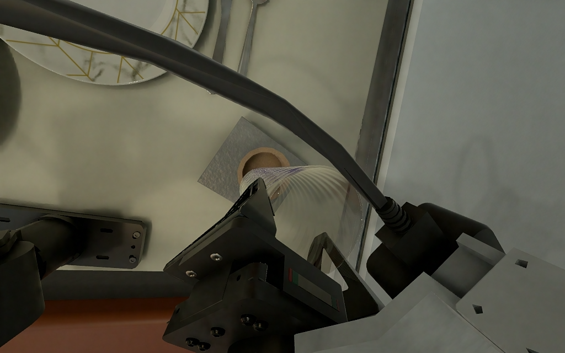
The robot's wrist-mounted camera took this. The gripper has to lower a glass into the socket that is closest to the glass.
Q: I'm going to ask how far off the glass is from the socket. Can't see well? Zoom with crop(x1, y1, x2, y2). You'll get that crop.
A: crop(220, 80, 400, 260)
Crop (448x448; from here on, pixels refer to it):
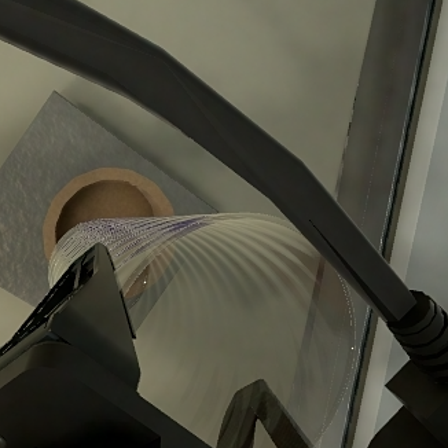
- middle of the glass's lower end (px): [100, 270]
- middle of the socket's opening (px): [111, 235]
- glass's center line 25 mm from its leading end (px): [113, 279]
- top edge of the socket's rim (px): [111, 179]
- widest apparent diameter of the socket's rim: 112 px
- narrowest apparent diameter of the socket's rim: 109 px
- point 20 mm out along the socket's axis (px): [117, 241]
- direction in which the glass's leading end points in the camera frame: [-0.37, -0.12, 0.92]
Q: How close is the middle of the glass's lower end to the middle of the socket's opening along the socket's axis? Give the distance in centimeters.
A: Hard to tell from nearly end-on: about 0.00 to 2.60 cm. A look from the side would settle it.
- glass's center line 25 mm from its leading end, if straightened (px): [106, 281]
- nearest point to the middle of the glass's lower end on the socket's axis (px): [113, 237]
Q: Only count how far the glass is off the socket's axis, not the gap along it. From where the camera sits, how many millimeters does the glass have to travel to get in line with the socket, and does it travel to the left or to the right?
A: 7.9 mm, to the right
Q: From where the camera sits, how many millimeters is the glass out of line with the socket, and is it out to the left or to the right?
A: 7.9 mm, to the left
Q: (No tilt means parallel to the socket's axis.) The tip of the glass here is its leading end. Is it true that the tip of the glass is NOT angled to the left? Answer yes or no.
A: no
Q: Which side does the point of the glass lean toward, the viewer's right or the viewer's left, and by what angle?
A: The viewer's left, 8°
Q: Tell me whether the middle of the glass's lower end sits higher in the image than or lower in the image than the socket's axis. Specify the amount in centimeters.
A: 1.80 cm lower
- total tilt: 9°
